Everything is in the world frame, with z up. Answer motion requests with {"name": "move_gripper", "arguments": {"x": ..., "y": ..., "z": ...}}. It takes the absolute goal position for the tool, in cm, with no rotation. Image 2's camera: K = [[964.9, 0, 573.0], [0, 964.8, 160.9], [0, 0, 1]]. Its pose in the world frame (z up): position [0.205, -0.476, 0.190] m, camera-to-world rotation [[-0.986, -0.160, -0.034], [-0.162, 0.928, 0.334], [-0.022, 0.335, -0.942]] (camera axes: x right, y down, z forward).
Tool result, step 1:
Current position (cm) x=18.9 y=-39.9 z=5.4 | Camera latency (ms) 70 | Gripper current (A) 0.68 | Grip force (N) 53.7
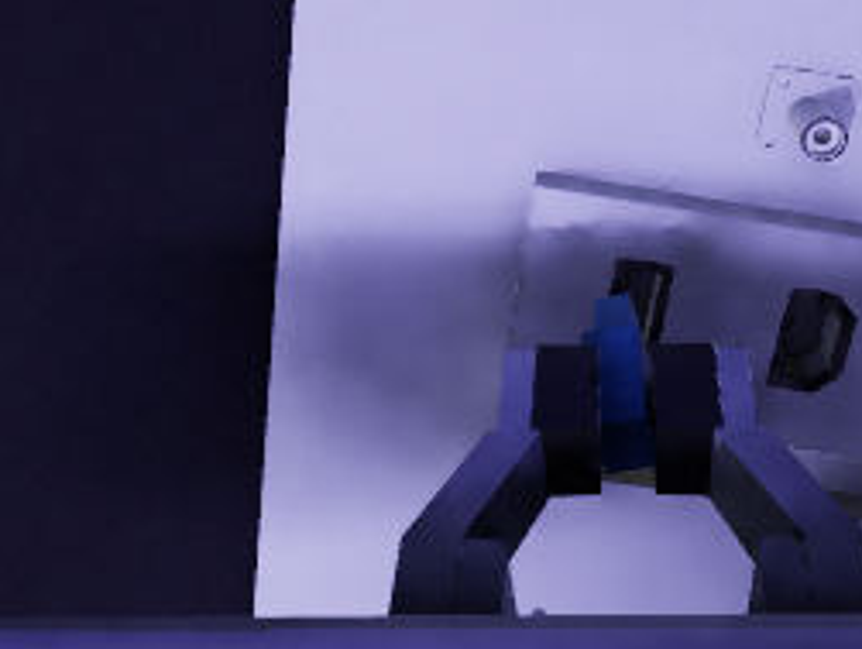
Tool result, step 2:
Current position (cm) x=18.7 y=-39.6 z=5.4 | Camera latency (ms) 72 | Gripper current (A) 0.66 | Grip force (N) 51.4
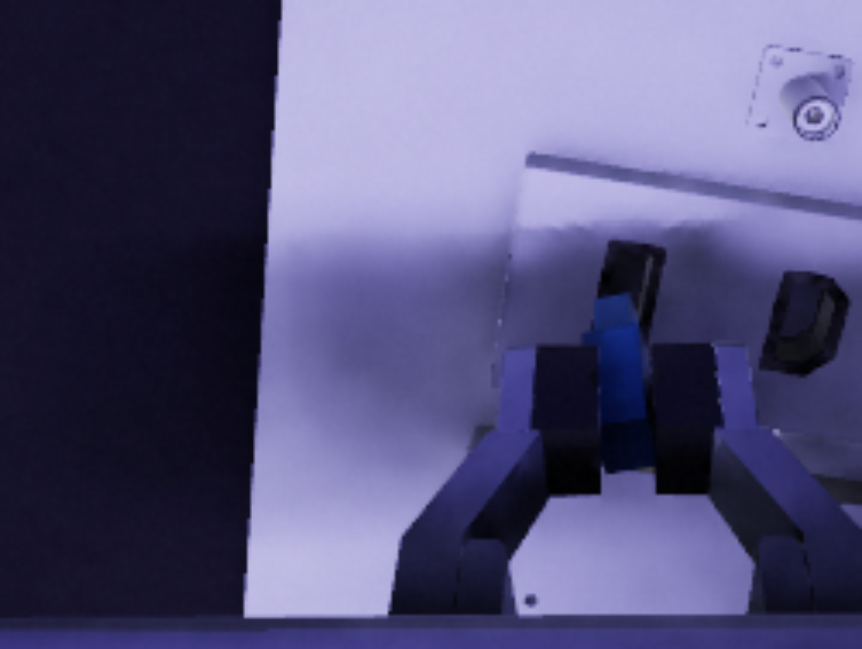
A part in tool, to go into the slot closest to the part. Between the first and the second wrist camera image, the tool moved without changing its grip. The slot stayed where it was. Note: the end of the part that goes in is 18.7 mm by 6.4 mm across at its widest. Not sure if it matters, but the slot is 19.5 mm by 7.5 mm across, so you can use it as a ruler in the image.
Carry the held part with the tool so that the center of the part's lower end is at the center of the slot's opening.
{"name": "move_gripper", "arguments": {"x": 18.5, "y": -39.2, "z": 3.0}}
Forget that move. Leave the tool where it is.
{"name": "move_gripper", "arguments": {"x": 18.7, "y": -39.6, "z": 5.4}}
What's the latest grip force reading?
51.4 N
